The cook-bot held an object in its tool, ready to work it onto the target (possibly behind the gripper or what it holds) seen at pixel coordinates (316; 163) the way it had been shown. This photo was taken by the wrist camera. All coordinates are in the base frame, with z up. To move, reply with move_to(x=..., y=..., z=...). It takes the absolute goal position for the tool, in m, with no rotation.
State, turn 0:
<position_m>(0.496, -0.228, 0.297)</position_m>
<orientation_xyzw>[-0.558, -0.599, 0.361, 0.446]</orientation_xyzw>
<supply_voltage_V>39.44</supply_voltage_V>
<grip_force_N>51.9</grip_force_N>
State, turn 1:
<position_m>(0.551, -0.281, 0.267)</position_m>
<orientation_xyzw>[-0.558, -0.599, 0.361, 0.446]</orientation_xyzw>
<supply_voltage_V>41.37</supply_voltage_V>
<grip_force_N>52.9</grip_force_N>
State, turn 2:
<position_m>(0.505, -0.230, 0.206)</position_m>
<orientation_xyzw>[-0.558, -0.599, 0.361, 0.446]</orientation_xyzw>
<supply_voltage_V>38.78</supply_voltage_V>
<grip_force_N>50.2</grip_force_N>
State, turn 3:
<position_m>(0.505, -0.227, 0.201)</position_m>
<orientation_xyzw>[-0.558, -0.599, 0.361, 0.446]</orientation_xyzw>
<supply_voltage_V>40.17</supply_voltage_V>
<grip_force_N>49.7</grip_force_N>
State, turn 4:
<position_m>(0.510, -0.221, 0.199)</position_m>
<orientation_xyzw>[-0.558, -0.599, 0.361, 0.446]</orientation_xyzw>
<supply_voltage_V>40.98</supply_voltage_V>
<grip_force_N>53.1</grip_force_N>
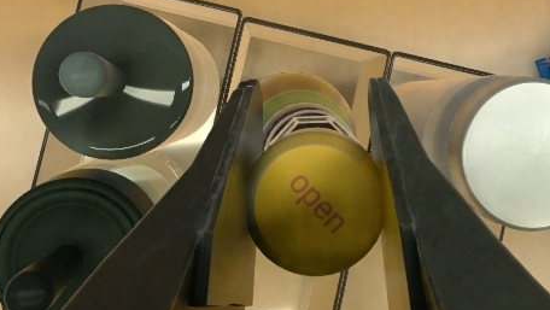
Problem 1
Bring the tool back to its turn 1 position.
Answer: move_to(x=0.551, y=-0.281, z=0.267)

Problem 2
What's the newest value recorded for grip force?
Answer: 53.1 N
